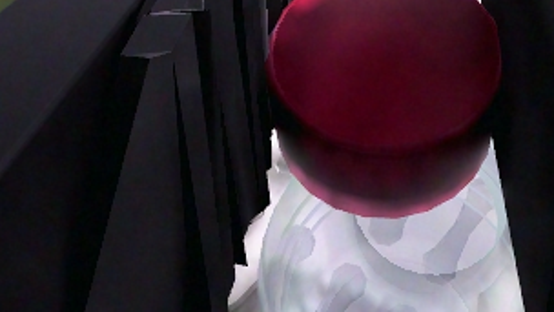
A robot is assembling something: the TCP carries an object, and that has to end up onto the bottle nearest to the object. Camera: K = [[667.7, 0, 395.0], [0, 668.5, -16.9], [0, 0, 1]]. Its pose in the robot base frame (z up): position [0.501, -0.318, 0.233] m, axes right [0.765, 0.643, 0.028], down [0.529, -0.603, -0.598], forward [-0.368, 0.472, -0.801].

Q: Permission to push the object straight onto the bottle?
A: No. Tilt the object's back end 7° toward the camera, pivoting on its lower end. Move the object 6.9 mm right and 1.2 mm toward the camera. Then push it straight on.
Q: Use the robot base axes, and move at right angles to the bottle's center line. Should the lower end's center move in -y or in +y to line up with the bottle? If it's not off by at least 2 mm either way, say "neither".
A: +y
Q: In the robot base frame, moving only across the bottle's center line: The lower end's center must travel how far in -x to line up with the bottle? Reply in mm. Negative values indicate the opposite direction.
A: -6.4
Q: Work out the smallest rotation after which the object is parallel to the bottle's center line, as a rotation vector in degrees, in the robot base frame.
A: [5, 5, 0]
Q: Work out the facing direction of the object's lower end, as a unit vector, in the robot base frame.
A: [0.08, -0.09, -0.99]
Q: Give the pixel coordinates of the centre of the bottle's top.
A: [431, 190]
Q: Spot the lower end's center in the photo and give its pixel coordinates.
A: [384, 119]
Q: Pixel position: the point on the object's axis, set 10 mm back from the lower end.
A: [385, 68]
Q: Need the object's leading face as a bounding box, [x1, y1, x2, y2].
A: [276, 36, 491, 222]
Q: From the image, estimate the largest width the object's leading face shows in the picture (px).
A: 215 px
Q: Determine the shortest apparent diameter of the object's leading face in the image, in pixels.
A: 186 px
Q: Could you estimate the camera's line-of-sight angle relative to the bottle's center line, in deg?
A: 20°
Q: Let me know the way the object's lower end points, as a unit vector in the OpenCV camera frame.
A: [-0.02, 0.69, 0.72]
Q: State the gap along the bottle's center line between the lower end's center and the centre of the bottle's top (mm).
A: 18.3 mm
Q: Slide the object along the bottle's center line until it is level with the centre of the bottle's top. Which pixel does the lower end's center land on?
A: [382, 176]
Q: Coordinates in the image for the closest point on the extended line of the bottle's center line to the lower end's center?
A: [442, 135]
